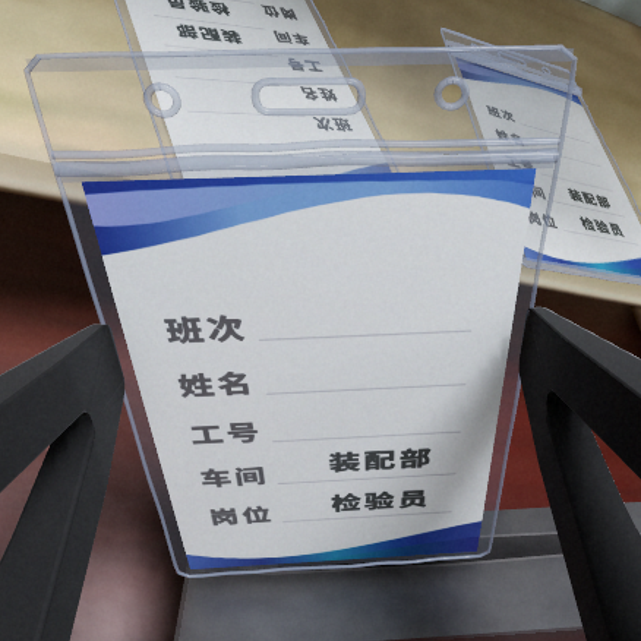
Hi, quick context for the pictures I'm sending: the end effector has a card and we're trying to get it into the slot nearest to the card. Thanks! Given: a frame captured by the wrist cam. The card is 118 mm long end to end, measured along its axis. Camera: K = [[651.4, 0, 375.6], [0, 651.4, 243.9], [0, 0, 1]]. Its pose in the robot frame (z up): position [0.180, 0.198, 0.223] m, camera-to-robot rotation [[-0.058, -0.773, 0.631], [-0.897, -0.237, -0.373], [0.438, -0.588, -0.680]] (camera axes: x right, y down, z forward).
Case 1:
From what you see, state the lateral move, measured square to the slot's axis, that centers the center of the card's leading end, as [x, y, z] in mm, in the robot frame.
[3.1, -21.6, 8.9]

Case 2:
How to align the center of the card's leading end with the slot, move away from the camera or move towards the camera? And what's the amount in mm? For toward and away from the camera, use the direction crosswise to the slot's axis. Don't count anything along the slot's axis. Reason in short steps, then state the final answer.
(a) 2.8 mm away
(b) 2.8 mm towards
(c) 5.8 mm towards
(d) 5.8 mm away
Leading end at (336, 567), slot at (436, 551)
Gap along the axis ≈ 1.5 mm
Pushed straight in, it lands at (336, 571)
Its miss has a component of 24.2 px towards the camera
Scale that way ≈ 4.19 px/mm
Offset = 24.2 / 4.19 = 5.8 mm
Answer: d

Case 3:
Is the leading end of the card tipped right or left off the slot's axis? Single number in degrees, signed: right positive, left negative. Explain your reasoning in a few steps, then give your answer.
Leading end at (336, 567)
50 mm back along its center line: (327, 416)
If it were straight, that would be at (328, 420)
The difference has a component of 2.4 px left
At about 5.44 px/mm, that's 2.4 / 5.44 = 0.4 mm
Its back end leans asin(0.4 / 50) = 0° that way
Answer: 0

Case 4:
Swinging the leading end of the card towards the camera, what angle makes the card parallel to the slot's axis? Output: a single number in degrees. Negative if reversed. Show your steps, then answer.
Leading end at (336, 567)
50 mm back along its center line: (327, 416)
If it were straight, that would be at (328, 420)
The difference has a component of 3.5 px away from the camera
At about 4.34 px/mm, that's 3.5 / 4.34 = 0.8 mm
Its back end leans asin(0.8 / 50) = 1° that way, so its leading end points towards the camera
Answer: -1

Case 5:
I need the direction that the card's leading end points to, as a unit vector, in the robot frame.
[-0.29, -0.40, -0.87]

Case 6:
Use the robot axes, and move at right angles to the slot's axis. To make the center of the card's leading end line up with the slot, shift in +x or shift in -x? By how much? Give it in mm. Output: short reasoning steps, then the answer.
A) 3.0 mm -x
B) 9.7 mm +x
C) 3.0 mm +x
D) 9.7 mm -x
Move right ≈ 22.9 mm, along [-0.11, -0.89, 0.44]
Move away from the camera ≈ 5.8 mm, along [0.96, -0.21, -0.20]
x: 22.9 × -0.11 + 5.8 × 0.96 = 3.0 mm
Answer: C

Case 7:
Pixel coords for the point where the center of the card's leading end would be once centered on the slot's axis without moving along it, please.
(436, 548)

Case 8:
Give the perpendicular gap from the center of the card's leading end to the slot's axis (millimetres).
23.6 mm
